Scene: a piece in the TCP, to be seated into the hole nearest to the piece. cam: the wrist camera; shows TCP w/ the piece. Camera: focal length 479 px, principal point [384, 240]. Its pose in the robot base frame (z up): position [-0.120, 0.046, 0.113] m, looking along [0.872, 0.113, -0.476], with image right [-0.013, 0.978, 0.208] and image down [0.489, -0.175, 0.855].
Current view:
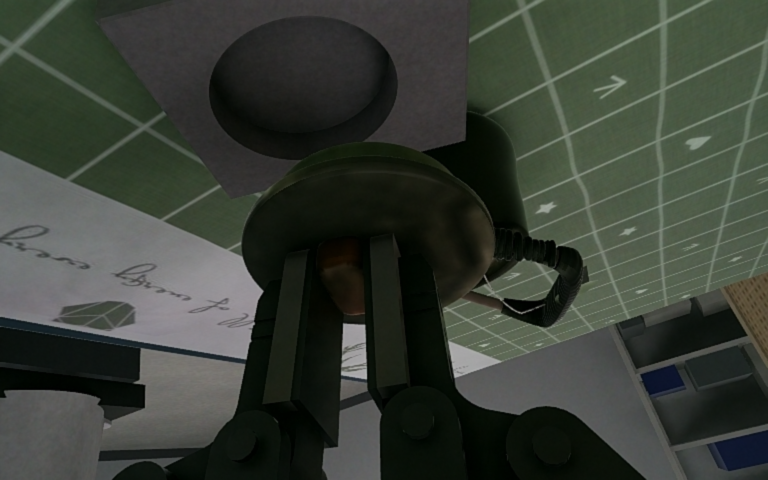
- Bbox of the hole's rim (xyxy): [209, 15, 397, 160]
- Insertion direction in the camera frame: [-0.21, -0.85, 0.48]
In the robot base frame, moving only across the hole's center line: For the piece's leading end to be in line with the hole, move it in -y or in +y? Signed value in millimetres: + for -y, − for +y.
9.8
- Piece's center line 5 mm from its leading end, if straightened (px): [372, 234]
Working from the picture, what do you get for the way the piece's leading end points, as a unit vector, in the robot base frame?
[0.19, 0.17, -0.97]
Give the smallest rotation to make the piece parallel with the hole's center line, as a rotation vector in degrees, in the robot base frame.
[-10, 11, 0]
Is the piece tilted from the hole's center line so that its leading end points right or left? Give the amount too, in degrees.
Right, 9°
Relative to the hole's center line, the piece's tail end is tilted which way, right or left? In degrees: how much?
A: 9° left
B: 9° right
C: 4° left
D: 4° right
A
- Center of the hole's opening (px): [307, 99]
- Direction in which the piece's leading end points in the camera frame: [-0.04, -0.76, 0.65]
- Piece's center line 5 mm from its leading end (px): [369, 232]
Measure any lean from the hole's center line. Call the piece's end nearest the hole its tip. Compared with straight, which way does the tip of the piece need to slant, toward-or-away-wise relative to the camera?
Toward the camera
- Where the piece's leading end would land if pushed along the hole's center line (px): [334, 71]
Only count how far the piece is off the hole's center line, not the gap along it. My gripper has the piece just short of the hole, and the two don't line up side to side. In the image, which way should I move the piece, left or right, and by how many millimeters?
Left, 10.3 mm
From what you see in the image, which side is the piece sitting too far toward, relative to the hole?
The right
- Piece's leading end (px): [368, 217]
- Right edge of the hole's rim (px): [397, 82]
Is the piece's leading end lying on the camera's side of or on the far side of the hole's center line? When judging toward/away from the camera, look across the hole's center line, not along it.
Camera's side
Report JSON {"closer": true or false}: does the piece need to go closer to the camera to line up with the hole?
{"closer": false}
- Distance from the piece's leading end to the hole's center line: 14.0 mm
